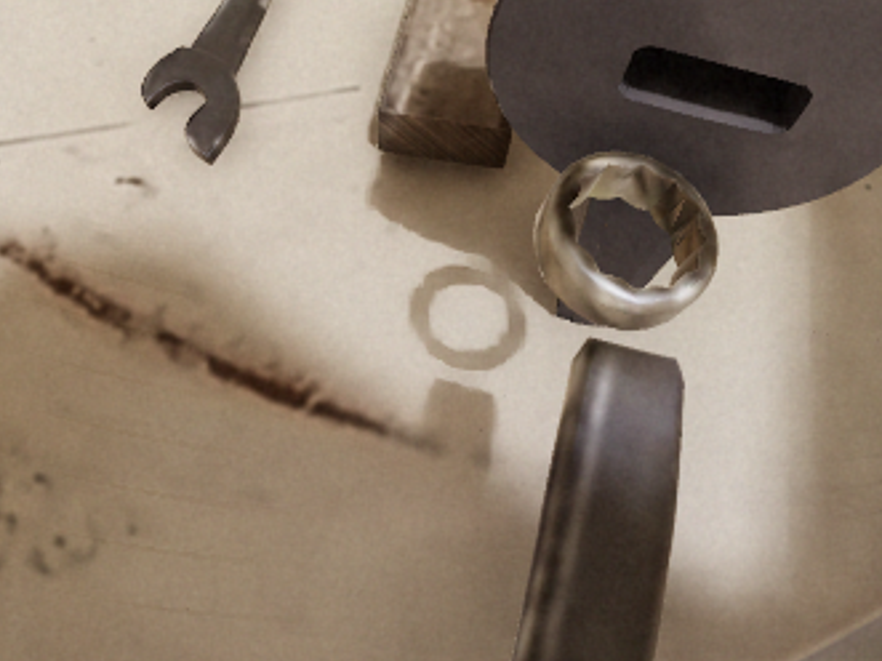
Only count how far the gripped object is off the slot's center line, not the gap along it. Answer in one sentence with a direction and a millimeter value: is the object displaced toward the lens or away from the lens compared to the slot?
It is displaced 9.4 mm away from the lens.
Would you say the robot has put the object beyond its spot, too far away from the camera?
Yes
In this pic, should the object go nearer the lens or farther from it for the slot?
Nearer
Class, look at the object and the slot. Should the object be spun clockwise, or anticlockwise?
anticlockwise
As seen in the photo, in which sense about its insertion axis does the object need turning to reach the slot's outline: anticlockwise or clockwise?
anticlockwise
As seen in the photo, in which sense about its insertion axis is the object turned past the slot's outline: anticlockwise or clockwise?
clockwise
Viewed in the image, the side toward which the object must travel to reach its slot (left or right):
Right
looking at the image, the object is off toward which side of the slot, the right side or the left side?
the left side
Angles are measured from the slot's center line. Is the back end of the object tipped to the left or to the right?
left
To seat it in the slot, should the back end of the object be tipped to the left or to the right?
right
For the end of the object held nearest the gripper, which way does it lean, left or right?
left
